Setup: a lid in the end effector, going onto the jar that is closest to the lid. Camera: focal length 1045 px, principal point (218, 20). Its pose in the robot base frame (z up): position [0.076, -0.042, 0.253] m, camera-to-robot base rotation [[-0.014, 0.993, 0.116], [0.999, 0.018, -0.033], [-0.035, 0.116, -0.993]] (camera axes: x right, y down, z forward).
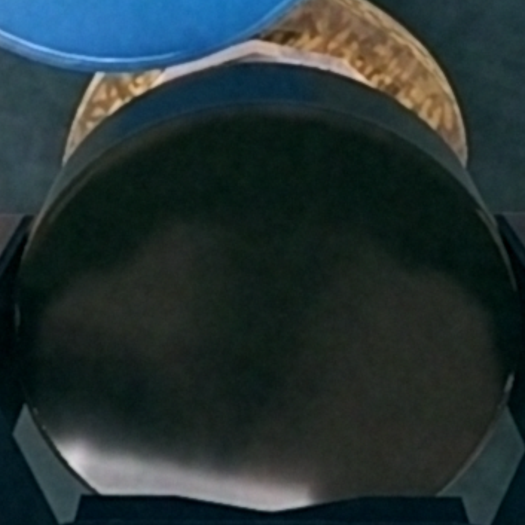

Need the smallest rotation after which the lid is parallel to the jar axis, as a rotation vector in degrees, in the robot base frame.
[1, -9, 0]

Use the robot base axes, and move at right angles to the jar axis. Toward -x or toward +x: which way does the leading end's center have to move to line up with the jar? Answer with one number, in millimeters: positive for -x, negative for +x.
0

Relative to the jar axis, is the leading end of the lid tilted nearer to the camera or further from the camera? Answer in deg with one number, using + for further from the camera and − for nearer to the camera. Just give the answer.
-9

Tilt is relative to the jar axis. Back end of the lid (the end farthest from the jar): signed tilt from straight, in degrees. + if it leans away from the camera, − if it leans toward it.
9°

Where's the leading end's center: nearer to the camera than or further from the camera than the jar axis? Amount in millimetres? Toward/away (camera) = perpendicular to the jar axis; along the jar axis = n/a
0 mm

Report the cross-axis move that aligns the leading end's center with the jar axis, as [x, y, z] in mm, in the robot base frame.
[-0.4, 0.3, 0.0]
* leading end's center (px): (262, 275)
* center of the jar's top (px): (263, 235)
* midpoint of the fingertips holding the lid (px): (262, 280)
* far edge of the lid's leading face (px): (265, 467)
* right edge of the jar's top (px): (448, 233)
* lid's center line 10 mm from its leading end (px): (263, 313)
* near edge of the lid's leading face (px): (257, 58)
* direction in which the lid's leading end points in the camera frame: [0.03, -0.28, 0.96]

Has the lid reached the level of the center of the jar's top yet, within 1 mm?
no
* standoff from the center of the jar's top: 16 mm
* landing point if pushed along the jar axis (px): (261, 238)
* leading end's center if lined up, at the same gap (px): (264, 272)
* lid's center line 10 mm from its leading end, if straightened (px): (262, 302)
